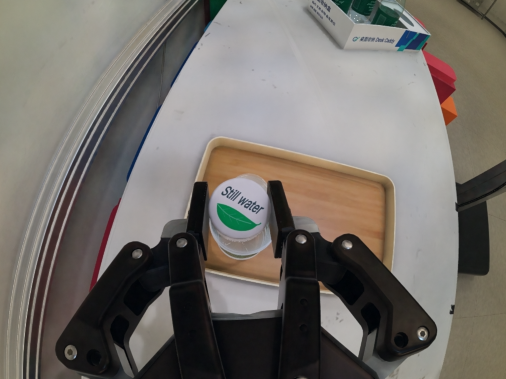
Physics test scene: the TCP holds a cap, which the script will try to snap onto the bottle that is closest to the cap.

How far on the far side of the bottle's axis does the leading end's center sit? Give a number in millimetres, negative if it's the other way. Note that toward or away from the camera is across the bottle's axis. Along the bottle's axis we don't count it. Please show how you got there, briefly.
Leading end at [239, 212], bottle at [249, 192]
Gap along the axis ≈ 5.6 mm
Pushed straight on, it lands at [239, 215]
Its miss has a component of 23.8 px to the near side
Scale that way ≈ 1.63 px/mm
Offset = 23.8 / 1.63 = 14.6 mm
Answer: -14.6
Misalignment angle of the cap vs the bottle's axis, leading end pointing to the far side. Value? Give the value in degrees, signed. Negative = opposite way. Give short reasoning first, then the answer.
If it were straight, the cap would be seen about 14° from end-on
It's seen about 10° from end-on
Its upper end leans 14 - 10 = 4° to the near side, so its leading end points to the far side
Answer: 4
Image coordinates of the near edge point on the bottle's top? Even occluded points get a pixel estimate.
[246, 213]
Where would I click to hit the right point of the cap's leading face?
[268, 216]
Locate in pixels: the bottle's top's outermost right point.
[270, 195]
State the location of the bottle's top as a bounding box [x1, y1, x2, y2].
[227, 172, 270, 213]
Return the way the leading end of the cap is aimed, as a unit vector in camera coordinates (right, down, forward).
[-0.07, 0.27, 0.96]
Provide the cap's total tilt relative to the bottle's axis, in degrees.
4
